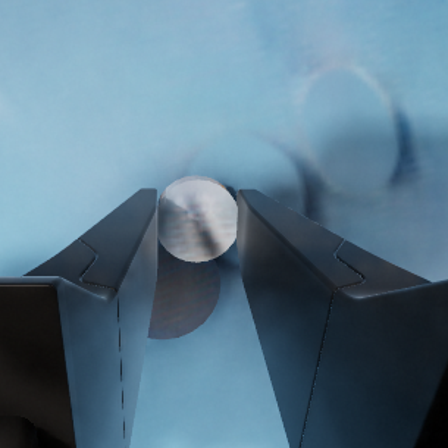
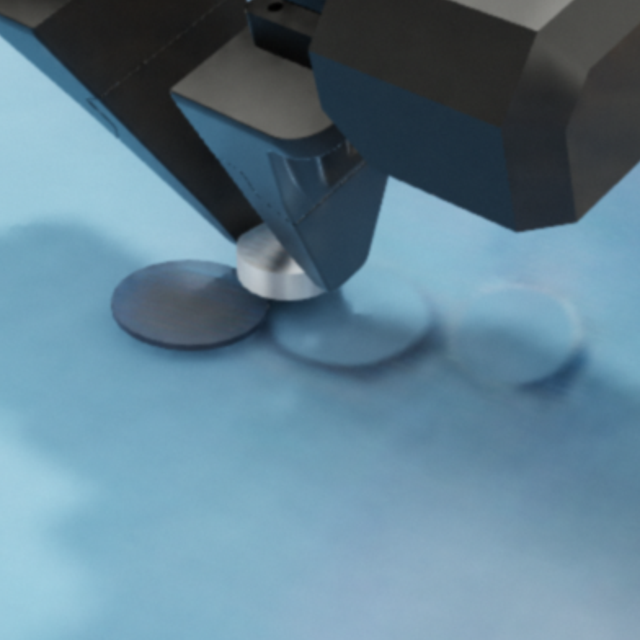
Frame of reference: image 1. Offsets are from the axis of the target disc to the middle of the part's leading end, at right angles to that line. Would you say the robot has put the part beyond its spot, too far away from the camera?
No
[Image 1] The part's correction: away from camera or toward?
Away from the camera.
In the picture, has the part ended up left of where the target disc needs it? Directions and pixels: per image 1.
No
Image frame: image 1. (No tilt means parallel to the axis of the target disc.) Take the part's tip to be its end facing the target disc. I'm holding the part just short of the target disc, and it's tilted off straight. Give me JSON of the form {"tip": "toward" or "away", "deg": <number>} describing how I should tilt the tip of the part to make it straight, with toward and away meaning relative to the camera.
{"tip": "away", "deg": 2.6}
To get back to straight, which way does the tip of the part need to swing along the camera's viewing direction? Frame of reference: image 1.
Away from the camera
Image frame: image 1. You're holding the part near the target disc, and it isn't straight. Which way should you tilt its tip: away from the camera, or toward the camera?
away
